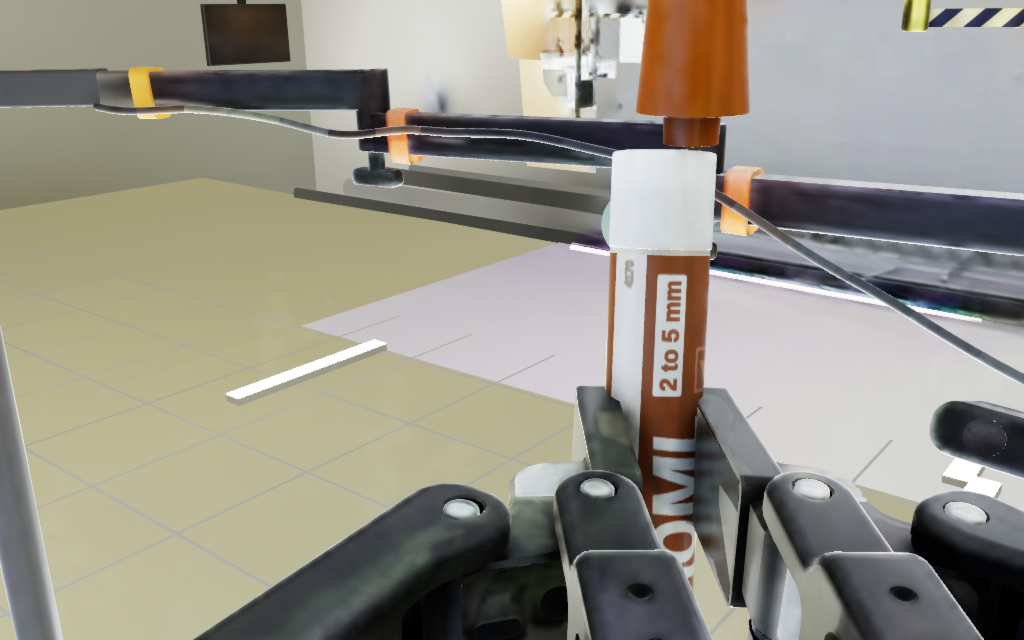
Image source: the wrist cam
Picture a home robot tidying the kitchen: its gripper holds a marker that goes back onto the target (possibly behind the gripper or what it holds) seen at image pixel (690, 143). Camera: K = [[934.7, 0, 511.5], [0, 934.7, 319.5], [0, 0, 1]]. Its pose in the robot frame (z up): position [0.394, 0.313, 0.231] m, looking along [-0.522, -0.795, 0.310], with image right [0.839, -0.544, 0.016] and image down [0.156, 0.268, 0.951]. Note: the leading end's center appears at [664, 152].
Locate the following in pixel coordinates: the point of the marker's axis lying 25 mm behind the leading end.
[657, 296]
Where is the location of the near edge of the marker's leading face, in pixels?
[663, 148]
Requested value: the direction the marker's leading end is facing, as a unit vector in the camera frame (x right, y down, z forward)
[0.03, -0.99, -0.11]
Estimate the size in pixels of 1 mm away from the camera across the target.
0.8
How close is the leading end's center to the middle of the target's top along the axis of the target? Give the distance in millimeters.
2.1 mm
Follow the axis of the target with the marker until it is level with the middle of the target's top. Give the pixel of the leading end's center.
[664, 140]
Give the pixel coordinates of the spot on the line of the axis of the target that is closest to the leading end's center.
[690, 156]
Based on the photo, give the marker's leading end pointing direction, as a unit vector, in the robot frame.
[-0.08, -0.20, -0.98]
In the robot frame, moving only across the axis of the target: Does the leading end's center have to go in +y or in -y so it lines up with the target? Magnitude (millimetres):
+y, 1.6 mm
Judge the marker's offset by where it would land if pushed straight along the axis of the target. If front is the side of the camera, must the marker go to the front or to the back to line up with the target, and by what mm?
To the front, 3.6 mm.
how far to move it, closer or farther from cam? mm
closer, 3.6 mm
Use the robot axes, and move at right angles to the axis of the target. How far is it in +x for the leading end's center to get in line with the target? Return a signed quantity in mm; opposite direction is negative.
+5.5
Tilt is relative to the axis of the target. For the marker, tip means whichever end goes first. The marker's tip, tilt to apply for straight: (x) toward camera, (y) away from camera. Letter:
x
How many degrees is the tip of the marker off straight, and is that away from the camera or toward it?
12.2°, away from the camera
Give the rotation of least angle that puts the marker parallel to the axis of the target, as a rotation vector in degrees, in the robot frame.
[11, -4, 0]
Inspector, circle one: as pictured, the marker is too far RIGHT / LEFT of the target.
Left
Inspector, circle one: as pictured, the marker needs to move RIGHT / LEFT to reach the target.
Right
